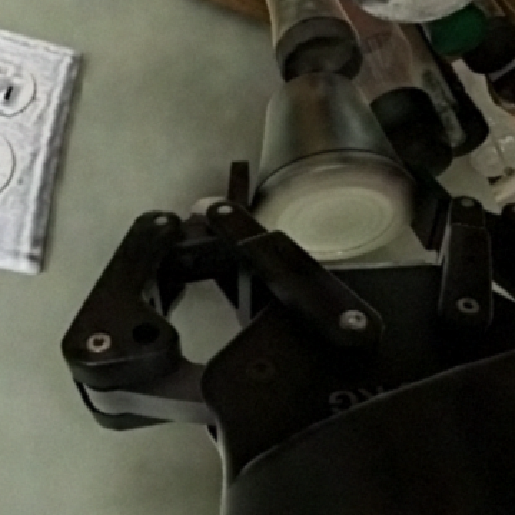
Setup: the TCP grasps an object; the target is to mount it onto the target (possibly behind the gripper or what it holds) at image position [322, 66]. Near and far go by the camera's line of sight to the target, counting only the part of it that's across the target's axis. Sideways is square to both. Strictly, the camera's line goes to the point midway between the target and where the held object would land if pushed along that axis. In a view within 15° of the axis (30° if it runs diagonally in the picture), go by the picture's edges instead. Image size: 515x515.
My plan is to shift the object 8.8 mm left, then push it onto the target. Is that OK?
No. That move goes the wrong way. Swing the object's tail end 10° to the far side, pivoting on its leading end. Move the object 8.8 mm right. Then guide it straight on.

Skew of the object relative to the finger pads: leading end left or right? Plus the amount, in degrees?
0°

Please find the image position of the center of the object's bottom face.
x=316, y=113

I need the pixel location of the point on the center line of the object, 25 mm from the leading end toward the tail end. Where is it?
x=324, y=152

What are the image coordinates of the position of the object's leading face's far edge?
x=326, y=146

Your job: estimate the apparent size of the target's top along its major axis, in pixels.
83

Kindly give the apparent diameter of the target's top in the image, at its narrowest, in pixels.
58

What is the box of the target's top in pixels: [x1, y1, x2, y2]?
[281, 34, 362, 94]

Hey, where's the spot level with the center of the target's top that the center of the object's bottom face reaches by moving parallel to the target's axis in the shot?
x=306, y=70

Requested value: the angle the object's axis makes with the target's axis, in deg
10
